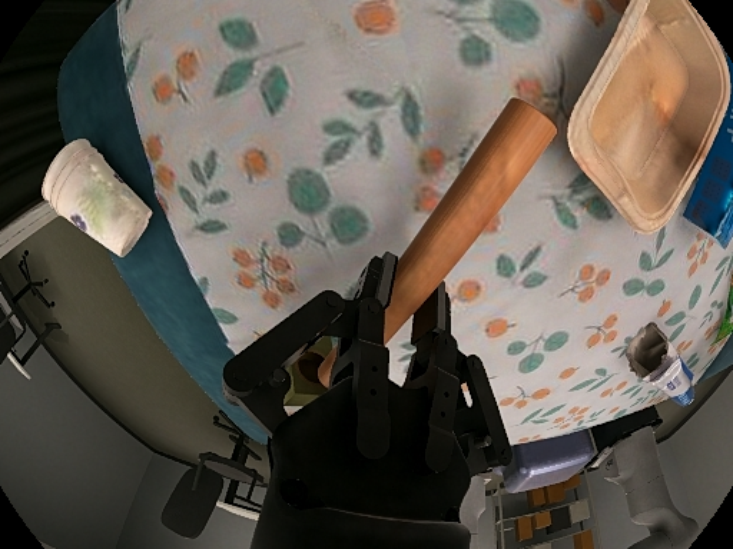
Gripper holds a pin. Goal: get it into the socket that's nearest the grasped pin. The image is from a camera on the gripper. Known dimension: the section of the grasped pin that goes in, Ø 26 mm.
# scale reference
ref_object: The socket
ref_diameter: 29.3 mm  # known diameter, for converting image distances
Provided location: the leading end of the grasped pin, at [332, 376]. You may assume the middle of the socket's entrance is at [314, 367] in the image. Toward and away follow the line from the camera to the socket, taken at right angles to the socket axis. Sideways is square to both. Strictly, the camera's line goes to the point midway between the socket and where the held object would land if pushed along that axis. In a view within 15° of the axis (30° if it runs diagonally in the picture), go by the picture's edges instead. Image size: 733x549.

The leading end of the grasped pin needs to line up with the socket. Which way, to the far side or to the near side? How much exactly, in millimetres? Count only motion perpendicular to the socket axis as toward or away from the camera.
Far side, 2.1 mm

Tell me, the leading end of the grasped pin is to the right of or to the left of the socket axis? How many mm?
Right, 15.2 mm

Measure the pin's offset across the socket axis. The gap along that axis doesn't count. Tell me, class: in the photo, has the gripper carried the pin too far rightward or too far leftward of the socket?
It has carried it too far rightward.

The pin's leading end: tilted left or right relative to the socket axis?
Right

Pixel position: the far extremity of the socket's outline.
[324, 358]

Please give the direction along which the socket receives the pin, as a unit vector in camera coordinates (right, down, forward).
[-0.53, 0.67, 0.52]

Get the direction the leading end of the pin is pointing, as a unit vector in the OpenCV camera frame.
[-0.46, 0.70, 0.55]

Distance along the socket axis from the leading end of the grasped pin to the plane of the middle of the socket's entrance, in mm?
9.4 mm

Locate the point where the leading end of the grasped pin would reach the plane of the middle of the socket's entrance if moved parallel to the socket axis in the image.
[326, 381]
